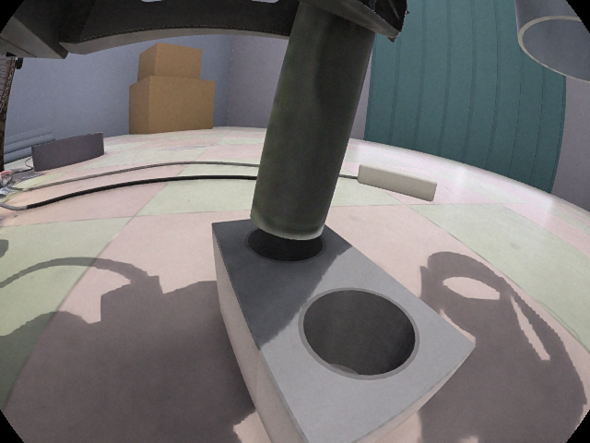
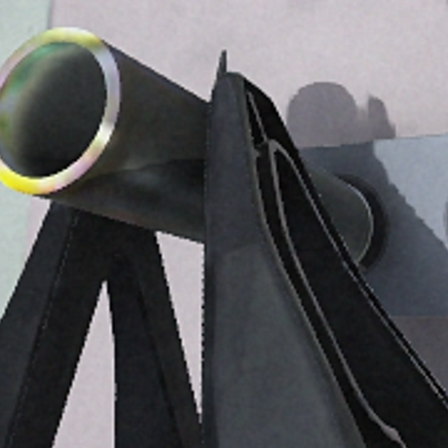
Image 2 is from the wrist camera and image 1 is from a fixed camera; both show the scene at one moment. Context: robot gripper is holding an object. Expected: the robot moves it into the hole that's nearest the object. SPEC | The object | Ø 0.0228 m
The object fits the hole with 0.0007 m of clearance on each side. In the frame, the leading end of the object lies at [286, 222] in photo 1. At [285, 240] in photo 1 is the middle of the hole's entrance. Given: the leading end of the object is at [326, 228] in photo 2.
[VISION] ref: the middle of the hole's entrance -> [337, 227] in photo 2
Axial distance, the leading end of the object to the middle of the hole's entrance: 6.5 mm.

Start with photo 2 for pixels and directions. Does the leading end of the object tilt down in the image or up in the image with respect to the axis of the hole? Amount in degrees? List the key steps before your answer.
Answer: Leading end at [326, 228]
50 mm back along its center line: [224, 184]
If it were straight, that would be at [211, 223]
The difference has a component of 39.7 px up in the image
At about 5.53 px/mm, that's 39.7 / 5.53 = 7.2 mm
Its rear end leans asin(7.2 / 50) = 8° that way, so its leading end points down in the image
Answer: Down, 8°
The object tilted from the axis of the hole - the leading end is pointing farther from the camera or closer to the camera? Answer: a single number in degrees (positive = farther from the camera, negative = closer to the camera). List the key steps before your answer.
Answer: Leading end at [326, 228]
50 mm back along its center line: [224, 184]
If it were straight, that would be at [211, 223]
The difference has a component of 9.8 px closer to the camera
At about 4.68 px/mm, that's 9.8 / 4.68 = 2.1 mm
Its rear end leans asin(2.1 / 50) = 2° that way, so its leading end points farther from the camera
Answer: 2
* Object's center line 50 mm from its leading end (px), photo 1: [326, 59]
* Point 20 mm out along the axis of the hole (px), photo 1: [290, 179]
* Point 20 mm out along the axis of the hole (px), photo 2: [300, 226]
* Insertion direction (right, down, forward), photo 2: [0.47, 0.12, 0.87]
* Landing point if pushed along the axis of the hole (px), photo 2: [337, 228]
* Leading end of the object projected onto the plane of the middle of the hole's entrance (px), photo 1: [285, 240]
